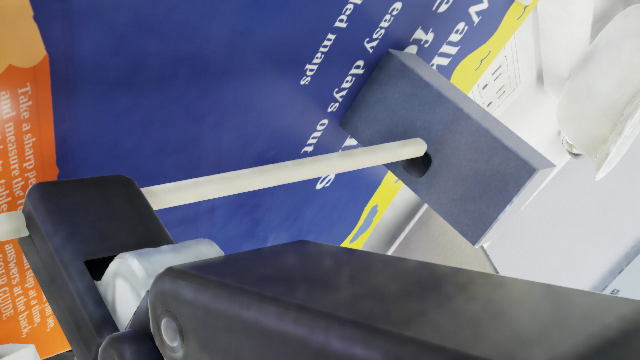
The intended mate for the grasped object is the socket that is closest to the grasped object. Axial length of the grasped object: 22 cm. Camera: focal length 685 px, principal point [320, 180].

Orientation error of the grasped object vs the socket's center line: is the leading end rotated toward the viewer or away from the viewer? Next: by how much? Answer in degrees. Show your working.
Leading end at [419, 146]
50 mm back along its center line: [313, 167]
If it were straight, that would be at [338, 153]
The difference has a component of 27.7 px away from the viewer
At about 3.21 px/mm, that's 27.7 / 3.21 = 8.6 mm
Its back end leans asin(8.6 / 50) = 10° that way, so its leading end points toward the viewer
Answer: 10 degrees toward
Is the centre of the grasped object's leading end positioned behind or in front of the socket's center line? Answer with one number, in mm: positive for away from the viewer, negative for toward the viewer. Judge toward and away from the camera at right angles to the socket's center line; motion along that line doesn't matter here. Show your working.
Leading end at [419, 146], socket at [416, 161]
Gap along the axis ≈ 7.9 mm
Pushed straight in, it lands at [429, 145]
Its miss has a component of 15.3 px toward the viewer
Scale that way ≈ 2.77 px/mm
Offset = 15.3 / 2.77 = 5.5 mm
Answer: -5.5
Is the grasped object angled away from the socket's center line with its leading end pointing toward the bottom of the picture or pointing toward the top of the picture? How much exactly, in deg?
3 degrees up
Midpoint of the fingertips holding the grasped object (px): [67, 203]
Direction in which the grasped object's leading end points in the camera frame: [0.67, -0.14, 0.73]
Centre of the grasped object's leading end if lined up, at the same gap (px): [405, 163]
